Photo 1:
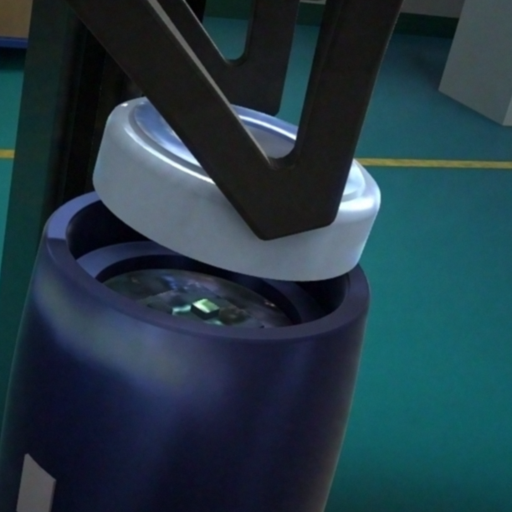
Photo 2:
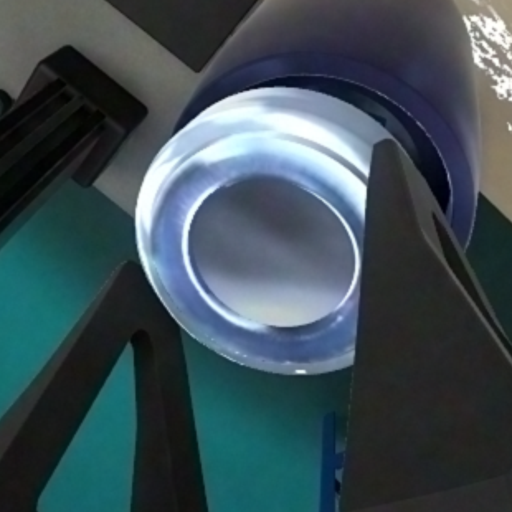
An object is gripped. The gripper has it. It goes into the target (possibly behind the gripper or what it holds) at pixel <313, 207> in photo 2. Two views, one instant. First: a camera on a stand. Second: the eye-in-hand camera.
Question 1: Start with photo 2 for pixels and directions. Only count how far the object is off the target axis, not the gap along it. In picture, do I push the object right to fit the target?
Yes
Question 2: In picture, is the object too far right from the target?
No
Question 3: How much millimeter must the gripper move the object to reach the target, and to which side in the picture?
3.7 mm to the right
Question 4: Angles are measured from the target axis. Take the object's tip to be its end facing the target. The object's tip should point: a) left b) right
a
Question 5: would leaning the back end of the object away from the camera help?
yes
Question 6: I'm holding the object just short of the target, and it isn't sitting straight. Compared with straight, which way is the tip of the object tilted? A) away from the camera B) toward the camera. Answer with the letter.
A
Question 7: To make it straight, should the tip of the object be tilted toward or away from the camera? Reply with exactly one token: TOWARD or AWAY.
TOWARD
